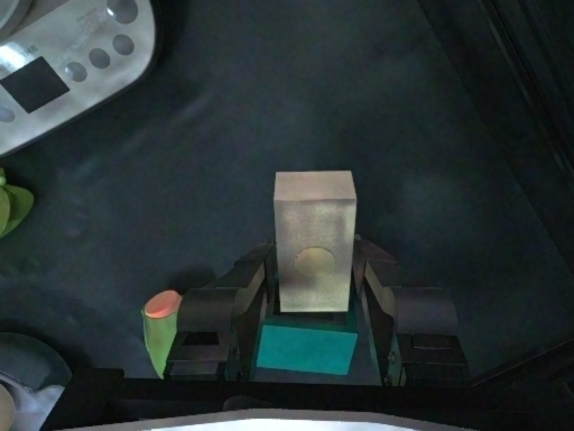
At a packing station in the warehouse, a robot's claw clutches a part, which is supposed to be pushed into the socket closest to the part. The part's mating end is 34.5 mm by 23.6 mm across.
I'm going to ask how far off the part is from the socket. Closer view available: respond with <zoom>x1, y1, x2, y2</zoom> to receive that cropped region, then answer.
<zoom>190, 190, 390, 390</zoom>
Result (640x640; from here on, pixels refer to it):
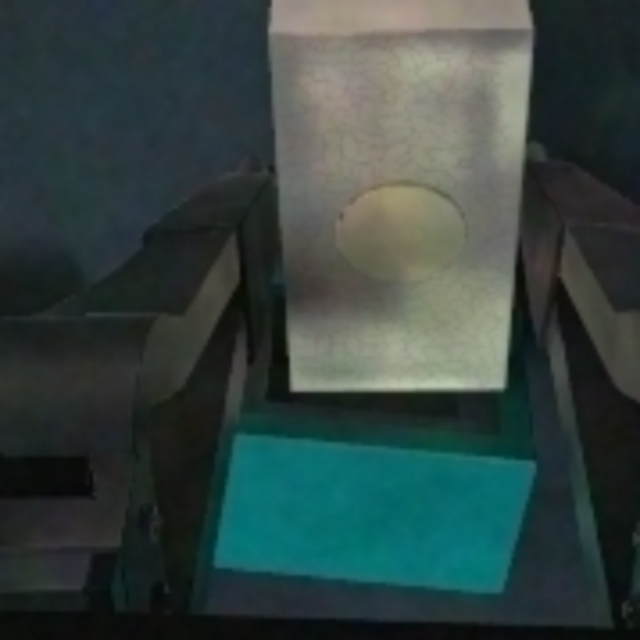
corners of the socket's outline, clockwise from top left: (274, 294), (469, 312), (476, 420), (263, 400)

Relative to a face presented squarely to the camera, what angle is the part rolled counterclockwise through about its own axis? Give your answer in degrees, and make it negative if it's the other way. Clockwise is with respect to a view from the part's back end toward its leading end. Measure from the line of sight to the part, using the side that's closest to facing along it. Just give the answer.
2

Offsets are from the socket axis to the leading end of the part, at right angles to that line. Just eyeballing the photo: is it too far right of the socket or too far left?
It's too far right.

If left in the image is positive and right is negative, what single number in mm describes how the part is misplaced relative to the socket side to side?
-4 mm
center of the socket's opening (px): (371, 354)

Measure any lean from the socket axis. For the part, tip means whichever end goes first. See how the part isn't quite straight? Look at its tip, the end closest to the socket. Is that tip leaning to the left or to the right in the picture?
Right

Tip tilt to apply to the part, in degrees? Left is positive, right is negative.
+6°
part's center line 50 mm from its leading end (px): (397, 98)
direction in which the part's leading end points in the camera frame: [0.03, 0.80, 0.60]
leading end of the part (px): (395, 336)
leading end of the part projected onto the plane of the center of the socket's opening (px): (391, 365)

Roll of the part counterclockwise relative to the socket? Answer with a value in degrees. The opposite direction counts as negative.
2
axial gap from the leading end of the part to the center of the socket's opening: 7 mm

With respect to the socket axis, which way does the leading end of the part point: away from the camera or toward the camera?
away

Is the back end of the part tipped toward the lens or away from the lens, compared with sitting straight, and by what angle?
Toward the lens, 2°
